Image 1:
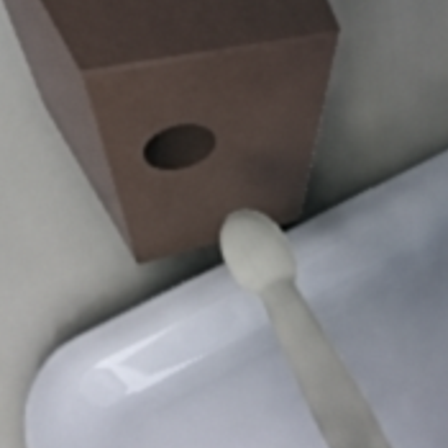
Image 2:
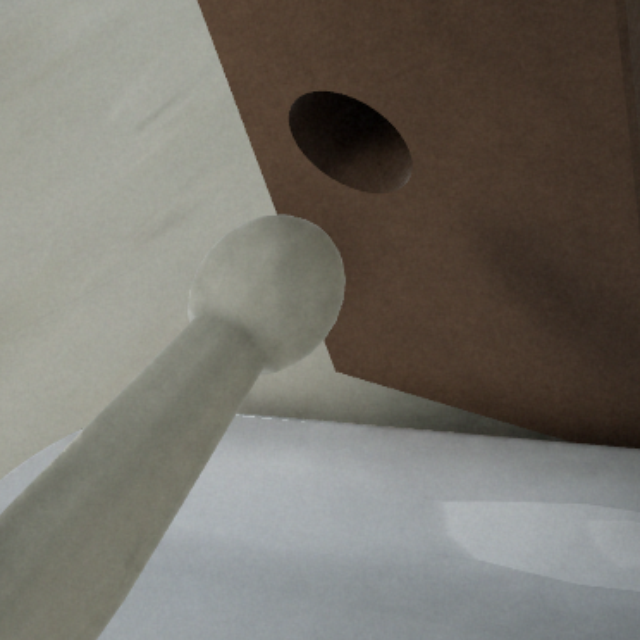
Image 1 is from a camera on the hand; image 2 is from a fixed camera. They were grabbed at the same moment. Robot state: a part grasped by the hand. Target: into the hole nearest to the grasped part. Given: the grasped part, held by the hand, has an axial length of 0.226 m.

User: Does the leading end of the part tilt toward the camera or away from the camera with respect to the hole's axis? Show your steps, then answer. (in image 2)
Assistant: If it were straight, the part would be seen about 58° from end-on
It's seen about 56° from end-on
Its tail end leans 58 - 56 = 2° toward the camera, so its leading end points away from the camera
So: away

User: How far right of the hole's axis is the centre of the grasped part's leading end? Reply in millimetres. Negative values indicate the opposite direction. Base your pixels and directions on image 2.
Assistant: 2.5

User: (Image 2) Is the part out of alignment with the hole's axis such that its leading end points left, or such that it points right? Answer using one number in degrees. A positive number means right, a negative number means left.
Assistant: 2

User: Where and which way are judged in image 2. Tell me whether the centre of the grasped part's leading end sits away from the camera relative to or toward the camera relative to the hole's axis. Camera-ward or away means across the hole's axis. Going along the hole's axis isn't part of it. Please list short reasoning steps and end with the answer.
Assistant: Image 2: leading end at [313, 235], hole at [349, 143]
Image 1: leading end at [237, 214], hole at [180, 148]
Let g be the gap along the axis, d the offset away from image 2's camera, and s the offset to the right in image 2
s ≈ 2.5 mm
In image 2 it looks 10.0 mm out along the axis: 0.81 g + 0.58 d - 0.01 s = 10.0
In image 1 it looks 4.4 mm across the axis (right is positive): -0.77 d + 0.63 s = 4.4
Solving: g = 15.0 mm, d = -3.7 mm
So: toward

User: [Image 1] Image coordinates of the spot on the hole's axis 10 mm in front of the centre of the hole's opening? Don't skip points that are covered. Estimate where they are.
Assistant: [207, 198]

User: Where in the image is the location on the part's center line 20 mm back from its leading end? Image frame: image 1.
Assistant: [284, 303]

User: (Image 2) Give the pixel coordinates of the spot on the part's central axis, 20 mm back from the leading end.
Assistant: [211, 366]

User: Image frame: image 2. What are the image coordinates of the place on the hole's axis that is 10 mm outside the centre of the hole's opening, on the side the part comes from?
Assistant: [306, 204]

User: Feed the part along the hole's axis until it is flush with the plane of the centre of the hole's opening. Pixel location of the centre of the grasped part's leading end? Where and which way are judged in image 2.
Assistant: [378, 141]

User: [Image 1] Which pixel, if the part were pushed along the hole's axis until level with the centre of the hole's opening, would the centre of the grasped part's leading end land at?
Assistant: [198, 140]
